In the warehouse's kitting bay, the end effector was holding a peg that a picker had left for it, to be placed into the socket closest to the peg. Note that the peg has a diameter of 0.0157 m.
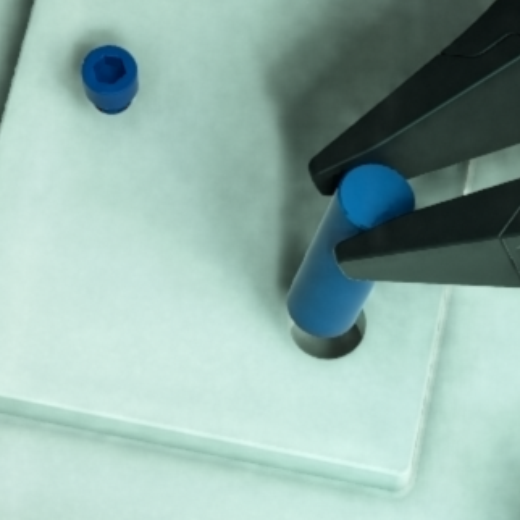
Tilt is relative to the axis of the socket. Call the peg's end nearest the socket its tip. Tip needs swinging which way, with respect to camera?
Away from the camera.
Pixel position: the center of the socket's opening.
(327, 322)
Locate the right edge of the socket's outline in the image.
(365, 326)
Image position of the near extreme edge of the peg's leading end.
(319, 338)
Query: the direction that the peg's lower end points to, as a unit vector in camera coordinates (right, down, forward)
[-0.23, 0.43, 0.87]
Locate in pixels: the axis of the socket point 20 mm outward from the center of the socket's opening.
(330, 290)
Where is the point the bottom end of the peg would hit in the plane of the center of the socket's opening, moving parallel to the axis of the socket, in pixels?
(320, 322)
